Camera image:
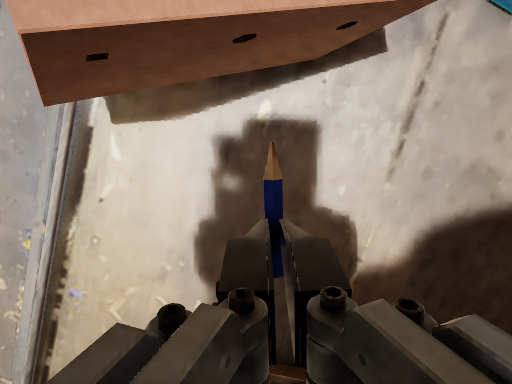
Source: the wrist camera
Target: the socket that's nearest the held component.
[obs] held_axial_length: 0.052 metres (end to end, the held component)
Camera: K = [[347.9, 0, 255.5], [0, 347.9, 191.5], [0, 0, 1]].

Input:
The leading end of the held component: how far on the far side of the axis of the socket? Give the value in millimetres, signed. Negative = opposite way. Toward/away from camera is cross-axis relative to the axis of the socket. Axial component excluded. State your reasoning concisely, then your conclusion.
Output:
Leading end at [271, 141], socket at [244, 38]
Gap along the axis ≈ 34.5 mm
Pushed straight in, it lands at [247, 45]
Its miss has a component of 7.1 px away from the camera
Scale that way ≈ 0.73 px/mm
Offset = 7.1 / 0.73 = 9.7 mm
Answer: 9.7

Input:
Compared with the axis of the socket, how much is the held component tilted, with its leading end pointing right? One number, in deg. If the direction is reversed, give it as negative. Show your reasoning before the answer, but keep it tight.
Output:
Leading end at [271, 141]
50 mm back along its center line: [274, 269]
If it were straight, that would be at [303, 267]
The difference has a component of 28.3 px left
At about 2.54 px/mm, that's 28.3 / 2.54 = 11.1 mm
Its rear end leans asin(11.1 / 50) = 13° that way, so its leading end points right
Answer: 13

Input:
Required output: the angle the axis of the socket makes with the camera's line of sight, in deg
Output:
76
